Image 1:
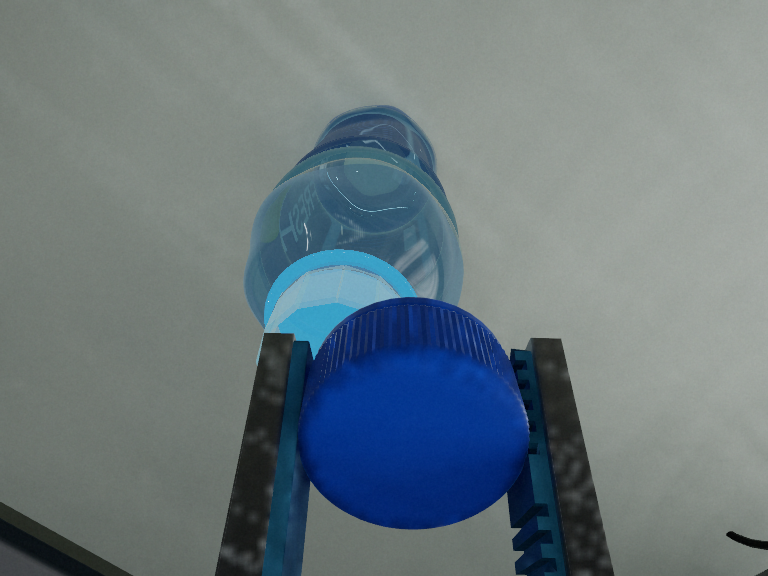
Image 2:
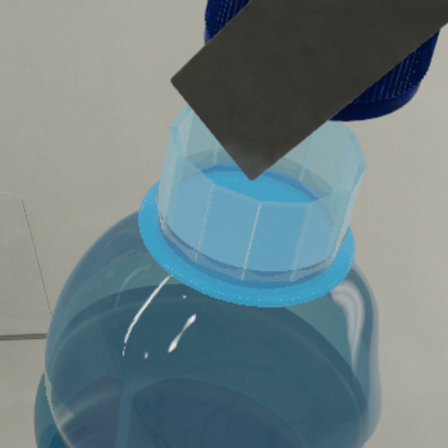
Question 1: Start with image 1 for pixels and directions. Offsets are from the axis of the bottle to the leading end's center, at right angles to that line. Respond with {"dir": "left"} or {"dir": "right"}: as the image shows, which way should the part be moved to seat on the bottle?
{"dir": "left"}
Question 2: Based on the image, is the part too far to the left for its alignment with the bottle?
No
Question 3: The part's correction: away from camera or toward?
Away from the camera.
